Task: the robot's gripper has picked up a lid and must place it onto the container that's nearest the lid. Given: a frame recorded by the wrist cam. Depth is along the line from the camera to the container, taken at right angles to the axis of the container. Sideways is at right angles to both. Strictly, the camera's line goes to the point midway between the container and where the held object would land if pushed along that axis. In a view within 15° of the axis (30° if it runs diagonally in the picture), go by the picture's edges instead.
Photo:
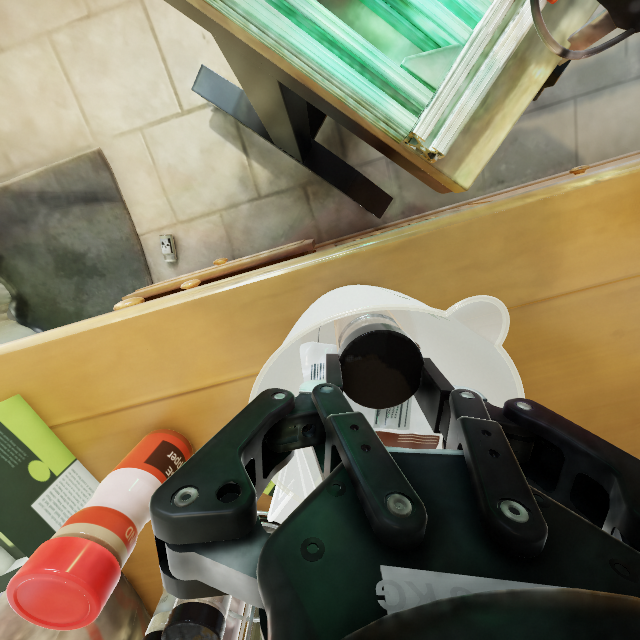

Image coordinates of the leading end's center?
x=377, y=361
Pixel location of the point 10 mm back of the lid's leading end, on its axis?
x=380, y=369
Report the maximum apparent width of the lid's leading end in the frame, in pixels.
82 px
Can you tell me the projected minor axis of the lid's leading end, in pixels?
74 px
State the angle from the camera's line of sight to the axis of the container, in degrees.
25°
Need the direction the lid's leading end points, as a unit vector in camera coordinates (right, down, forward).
[0.02, -0.28, 0.96]
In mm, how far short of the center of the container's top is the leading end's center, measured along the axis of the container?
17 mm
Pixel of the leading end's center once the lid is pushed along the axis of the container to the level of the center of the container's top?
x=372, y=349
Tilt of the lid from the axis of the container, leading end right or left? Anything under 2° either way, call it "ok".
ok
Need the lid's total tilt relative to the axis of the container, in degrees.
1°
